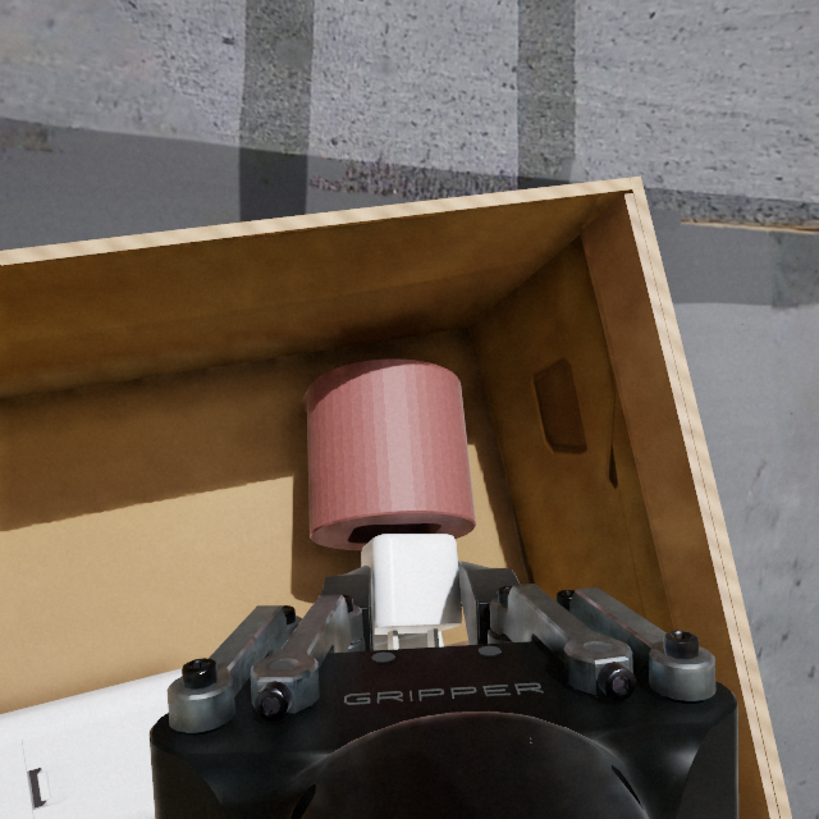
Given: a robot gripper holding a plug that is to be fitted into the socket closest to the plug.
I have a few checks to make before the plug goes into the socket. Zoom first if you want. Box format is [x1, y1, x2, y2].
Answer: [300, 460, 510, 670]
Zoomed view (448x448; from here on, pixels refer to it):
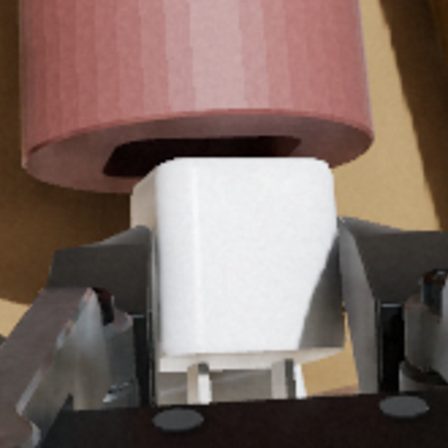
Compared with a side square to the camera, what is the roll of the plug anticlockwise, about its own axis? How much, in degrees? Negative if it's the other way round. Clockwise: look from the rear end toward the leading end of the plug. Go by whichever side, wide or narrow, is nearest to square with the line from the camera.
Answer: -17
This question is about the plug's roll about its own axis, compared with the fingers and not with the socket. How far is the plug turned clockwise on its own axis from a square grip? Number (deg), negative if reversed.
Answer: 15
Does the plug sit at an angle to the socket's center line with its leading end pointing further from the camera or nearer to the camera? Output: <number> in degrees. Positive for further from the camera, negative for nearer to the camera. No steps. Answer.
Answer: -1
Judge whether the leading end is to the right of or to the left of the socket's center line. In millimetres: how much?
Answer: 4.3 mm right
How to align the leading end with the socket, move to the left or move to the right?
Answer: left
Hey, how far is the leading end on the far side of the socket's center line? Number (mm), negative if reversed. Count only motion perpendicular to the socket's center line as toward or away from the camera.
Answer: -6.3
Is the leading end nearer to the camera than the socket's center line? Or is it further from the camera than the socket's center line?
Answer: nearer
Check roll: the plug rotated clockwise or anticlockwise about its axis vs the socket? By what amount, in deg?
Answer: 5 degrees clockwise
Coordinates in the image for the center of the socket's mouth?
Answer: (199, 157)
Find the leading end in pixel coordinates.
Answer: (228, 171)
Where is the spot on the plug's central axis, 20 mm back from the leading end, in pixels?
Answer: (237, 308)
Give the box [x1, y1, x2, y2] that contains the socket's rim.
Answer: [97, 134, 309, 179]
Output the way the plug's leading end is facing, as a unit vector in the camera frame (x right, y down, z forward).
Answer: [-0.06, -0.93, 0.37]
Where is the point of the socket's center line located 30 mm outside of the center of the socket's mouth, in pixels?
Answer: (212, 359)
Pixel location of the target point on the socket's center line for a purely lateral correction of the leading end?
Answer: (201, 181)
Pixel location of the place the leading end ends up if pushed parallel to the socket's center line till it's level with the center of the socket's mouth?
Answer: (227, 146)
